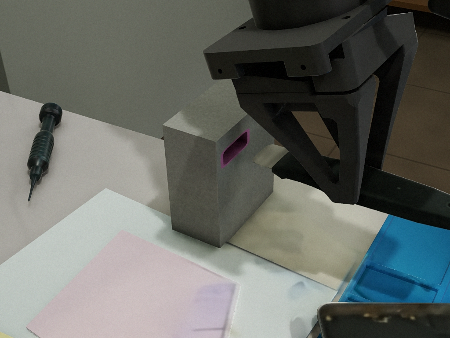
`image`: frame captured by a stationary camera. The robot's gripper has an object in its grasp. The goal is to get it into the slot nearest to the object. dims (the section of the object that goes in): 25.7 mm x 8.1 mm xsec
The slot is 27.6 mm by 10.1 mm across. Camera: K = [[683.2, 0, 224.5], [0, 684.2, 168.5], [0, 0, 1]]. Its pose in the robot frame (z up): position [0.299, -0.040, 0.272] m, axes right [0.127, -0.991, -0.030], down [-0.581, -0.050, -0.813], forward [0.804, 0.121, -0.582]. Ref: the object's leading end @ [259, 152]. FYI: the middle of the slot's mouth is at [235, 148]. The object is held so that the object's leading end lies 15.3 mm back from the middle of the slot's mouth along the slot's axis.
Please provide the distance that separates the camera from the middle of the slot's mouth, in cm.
40.5 cm
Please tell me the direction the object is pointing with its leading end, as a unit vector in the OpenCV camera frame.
[-0.80, -0.28, 0.53]
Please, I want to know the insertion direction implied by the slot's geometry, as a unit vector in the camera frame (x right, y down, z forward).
[-0.85, -0.29, 0.44]
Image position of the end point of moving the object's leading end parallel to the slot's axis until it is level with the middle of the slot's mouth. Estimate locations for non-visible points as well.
[237, 144]
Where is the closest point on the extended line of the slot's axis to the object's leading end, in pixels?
[258, 155]
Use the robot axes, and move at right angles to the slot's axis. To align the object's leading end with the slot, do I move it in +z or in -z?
-z
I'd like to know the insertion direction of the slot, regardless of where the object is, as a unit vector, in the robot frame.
[0.41, 0.91, 0.00]
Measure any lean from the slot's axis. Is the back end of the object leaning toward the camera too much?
Yes
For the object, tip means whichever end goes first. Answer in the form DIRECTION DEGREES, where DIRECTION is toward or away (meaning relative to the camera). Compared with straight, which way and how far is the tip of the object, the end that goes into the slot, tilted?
away 5.8
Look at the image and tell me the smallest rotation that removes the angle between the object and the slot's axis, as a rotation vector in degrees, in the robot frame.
[3, -1, 5]
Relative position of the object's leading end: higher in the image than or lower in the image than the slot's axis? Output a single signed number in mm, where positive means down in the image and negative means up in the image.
-2.0
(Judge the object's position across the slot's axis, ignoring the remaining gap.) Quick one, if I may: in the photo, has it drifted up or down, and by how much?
Up, 2.0 mm
